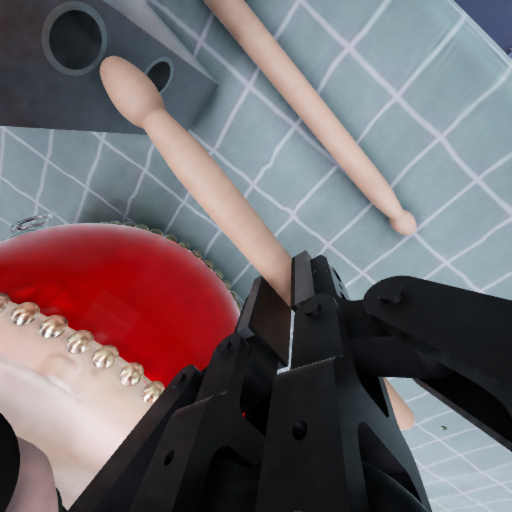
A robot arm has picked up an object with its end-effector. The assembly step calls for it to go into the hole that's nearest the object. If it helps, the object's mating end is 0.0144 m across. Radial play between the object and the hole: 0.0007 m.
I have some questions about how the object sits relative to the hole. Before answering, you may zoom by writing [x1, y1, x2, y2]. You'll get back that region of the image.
[0, 0, 230, 230]
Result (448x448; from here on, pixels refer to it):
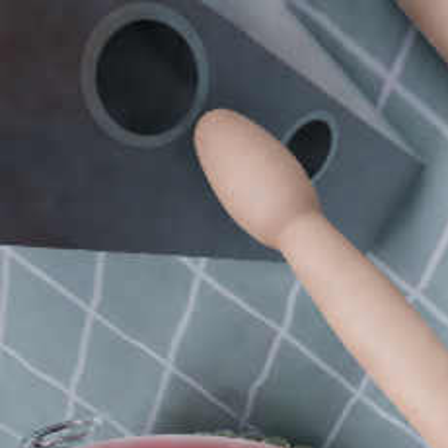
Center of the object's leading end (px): (208, 121)
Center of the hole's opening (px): (151, 82)
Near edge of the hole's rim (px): (107, 39)
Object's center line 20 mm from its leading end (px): (305, 238)
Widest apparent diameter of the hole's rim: 116 px
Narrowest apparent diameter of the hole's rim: 102 px
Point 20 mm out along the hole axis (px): (262, 195)
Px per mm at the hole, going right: 6.9
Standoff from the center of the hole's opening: 6 mm
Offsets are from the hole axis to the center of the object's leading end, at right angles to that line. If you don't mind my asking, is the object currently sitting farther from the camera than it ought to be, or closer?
farther
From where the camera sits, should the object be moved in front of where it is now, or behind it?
in front
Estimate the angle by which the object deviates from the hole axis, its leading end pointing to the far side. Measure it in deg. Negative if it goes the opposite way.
-8
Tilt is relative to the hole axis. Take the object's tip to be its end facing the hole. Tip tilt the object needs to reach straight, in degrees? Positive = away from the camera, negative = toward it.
+8°
